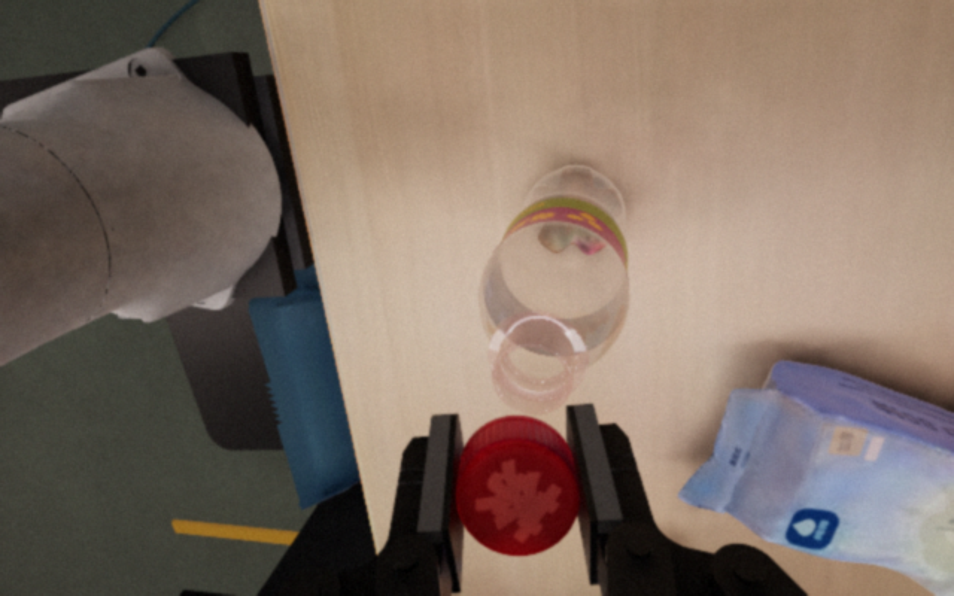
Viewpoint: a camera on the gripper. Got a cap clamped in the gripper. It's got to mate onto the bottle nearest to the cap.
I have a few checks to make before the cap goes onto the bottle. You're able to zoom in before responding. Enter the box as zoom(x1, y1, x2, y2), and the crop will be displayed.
zoom(350, 230, 660, 540)
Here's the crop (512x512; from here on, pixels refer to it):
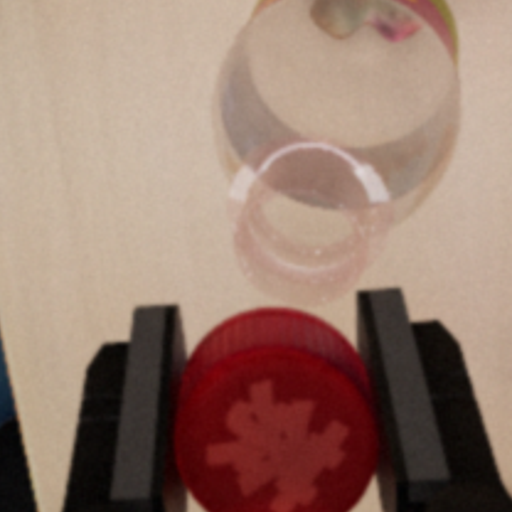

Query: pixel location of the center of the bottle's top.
(299,248)

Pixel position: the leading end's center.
(274,397)

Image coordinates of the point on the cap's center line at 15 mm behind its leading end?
(277,442)

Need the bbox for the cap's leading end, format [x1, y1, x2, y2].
[180, 306, 370, 487]

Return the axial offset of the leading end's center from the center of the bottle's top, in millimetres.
35 mm

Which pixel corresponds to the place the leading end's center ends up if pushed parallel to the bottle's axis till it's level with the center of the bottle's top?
(301,282)

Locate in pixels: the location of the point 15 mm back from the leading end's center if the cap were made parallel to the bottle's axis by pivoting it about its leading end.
(259,463)

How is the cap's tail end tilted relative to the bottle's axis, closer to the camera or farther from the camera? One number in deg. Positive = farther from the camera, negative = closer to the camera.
-15

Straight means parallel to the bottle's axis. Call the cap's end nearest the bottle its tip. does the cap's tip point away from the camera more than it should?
yes

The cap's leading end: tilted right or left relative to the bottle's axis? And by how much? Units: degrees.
Left, 6 degrees

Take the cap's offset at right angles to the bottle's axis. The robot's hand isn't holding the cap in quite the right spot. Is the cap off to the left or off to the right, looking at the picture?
It's off to the right.

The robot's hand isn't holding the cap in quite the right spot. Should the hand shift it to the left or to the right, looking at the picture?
It should shift it to the left.

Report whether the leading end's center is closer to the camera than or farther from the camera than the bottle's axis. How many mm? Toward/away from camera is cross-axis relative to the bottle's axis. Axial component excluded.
Farther, 7 mm

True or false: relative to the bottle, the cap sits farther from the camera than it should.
True
